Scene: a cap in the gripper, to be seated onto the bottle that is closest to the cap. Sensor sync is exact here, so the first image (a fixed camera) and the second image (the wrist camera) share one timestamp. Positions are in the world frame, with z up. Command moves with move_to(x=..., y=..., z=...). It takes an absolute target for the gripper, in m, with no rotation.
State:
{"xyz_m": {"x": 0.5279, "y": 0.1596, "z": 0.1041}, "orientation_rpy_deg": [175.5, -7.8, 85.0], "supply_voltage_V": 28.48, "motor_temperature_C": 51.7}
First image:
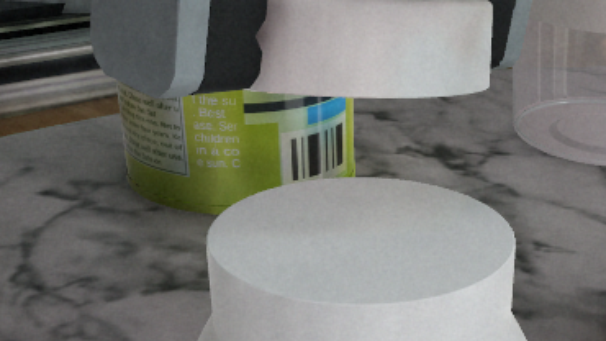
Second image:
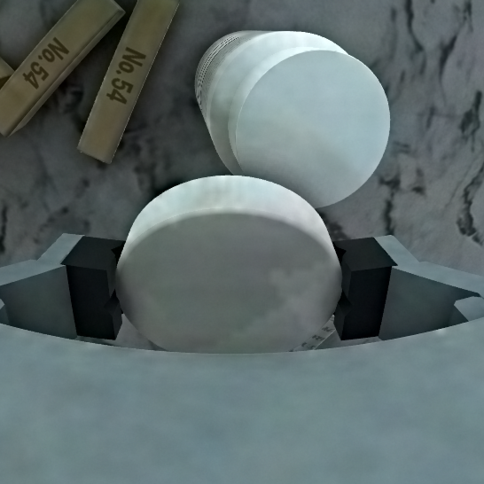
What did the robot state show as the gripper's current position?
{"x": 0.5279, "y": 0.1596, "z": 0.1041}
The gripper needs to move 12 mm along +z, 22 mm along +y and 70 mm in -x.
move_to(x=0.4579, y=0.1816, z=0.1161)
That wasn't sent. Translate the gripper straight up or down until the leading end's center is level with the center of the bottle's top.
move_to(x=0.5279, y=0.1596, z=0.0939)
